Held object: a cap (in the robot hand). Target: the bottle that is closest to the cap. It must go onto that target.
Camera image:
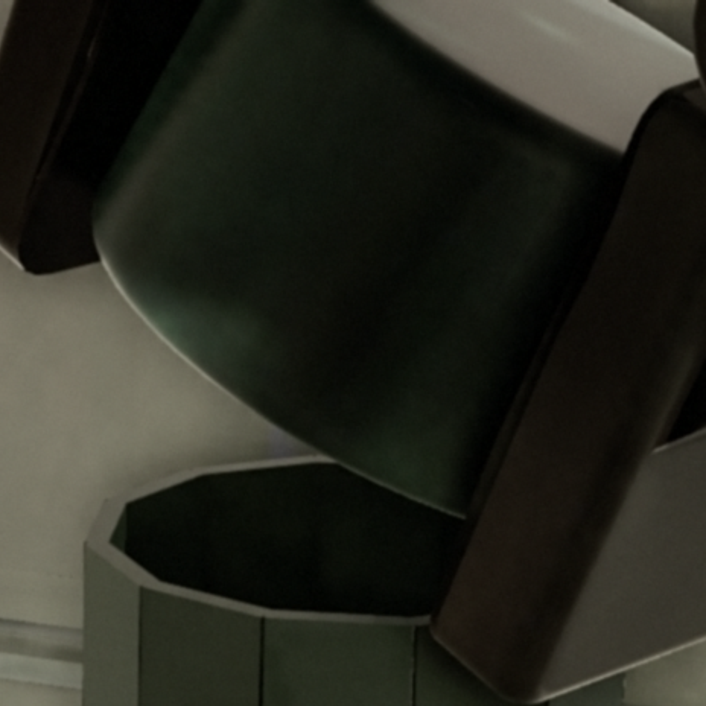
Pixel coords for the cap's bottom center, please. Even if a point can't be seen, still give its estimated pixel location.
(359, 375)
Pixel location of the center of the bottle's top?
(360, 533)
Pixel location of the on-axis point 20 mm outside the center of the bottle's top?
(367, 206)
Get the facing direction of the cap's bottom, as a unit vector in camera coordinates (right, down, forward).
[-0.47, 0.81, 0.36]
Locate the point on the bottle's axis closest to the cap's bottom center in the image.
(364, 376)
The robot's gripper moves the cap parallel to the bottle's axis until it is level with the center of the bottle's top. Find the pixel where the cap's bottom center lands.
(356, 532)
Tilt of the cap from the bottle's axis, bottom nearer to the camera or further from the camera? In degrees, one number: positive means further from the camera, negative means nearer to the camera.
5.8
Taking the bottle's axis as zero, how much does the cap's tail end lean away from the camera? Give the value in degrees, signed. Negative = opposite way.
-5.8
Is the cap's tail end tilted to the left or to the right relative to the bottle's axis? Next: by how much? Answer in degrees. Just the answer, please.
Right, 26.5 degrees
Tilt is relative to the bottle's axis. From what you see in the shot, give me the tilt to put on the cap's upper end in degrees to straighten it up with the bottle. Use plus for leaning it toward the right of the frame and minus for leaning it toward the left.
-26.5°
